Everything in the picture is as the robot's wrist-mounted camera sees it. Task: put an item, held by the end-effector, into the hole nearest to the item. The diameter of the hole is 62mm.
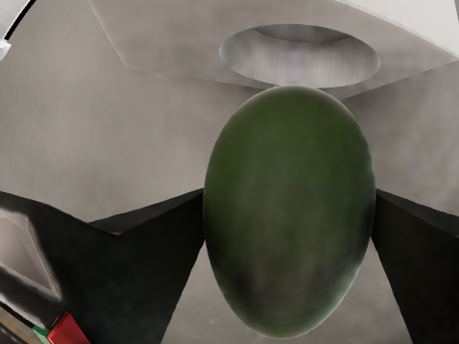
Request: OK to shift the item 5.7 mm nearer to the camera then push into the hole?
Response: Yes. It's already straight, so go ahead.

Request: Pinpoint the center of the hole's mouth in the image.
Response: (299, 64)

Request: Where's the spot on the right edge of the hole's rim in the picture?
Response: (376, 72)

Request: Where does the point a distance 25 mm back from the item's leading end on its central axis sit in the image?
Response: (293, 151)

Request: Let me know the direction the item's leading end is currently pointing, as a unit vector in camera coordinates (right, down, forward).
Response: [0.08, -0.99, 0.13]

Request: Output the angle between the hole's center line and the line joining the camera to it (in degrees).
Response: 68

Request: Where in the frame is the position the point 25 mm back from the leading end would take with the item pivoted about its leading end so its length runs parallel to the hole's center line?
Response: (293, 151)

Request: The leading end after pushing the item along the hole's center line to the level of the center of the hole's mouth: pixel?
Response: (299, 69)
